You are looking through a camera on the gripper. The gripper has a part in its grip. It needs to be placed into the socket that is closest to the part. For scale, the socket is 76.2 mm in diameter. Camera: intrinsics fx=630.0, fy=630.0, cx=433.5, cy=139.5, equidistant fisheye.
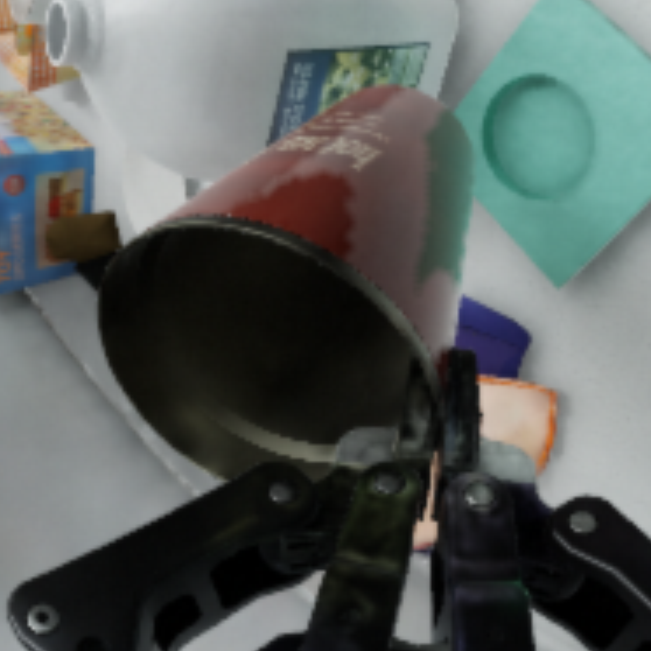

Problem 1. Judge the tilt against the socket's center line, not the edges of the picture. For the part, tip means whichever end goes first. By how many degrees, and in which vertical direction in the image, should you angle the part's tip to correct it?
19° down
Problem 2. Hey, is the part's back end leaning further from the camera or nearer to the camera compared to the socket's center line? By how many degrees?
20° nearer
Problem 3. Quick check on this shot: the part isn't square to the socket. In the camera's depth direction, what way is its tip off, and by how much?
Away from the camera, 20°
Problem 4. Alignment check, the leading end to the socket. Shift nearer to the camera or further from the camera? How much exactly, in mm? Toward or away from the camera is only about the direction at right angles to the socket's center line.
Hard to tell from this view: probably between 2 mm nearer and 8 mm further. A closer look or another angle would help.
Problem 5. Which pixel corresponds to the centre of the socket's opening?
(536, 137)
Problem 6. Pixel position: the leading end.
(394, 163)
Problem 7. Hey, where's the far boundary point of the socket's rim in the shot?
(482, 148)
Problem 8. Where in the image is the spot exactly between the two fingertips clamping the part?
(440, 373)
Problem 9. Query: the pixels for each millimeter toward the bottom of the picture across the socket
1.7
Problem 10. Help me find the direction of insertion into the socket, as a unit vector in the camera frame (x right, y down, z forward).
[0.56, -0.09, 0.82]
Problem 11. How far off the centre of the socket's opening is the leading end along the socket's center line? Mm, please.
Can't tell exactly from this far: about 120 to 159 mm. A closer look would settle it.
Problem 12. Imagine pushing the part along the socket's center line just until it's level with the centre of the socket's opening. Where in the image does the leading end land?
(536, 135)
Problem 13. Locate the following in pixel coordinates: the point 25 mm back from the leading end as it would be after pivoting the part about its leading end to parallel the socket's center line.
(354, 171)
